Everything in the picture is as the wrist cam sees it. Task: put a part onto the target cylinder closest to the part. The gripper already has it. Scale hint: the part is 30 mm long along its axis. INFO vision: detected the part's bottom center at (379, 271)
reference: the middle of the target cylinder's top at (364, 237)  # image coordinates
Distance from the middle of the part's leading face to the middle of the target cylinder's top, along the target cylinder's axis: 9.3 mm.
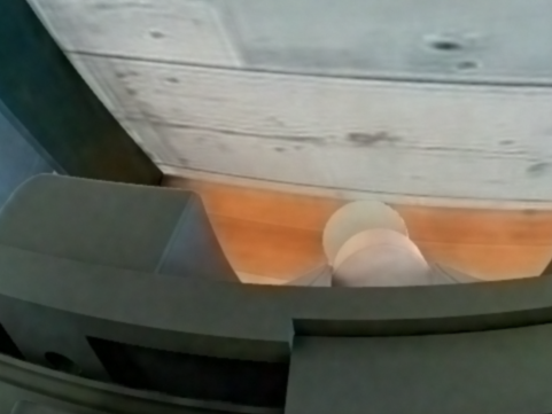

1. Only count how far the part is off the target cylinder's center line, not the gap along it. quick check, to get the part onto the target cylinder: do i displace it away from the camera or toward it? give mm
away from the camera, 15.8 mm
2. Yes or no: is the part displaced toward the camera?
Yes
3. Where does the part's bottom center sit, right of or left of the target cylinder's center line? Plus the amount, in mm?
Right, 0.5 mm
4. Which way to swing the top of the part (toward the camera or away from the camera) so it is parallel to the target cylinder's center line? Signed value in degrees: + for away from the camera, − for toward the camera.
28
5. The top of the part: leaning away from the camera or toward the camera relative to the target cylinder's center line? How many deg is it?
Toward, 28°
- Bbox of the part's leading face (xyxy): [333, 228, 424, 312]
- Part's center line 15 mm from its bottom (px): (380, 282)
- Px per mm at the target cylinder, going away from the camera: 2.7
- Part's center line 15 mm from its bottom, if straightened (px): (374, 259)
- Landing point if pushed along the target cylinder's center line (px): (381, 277)
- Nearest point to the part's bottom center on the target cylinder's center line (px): (361, 229)
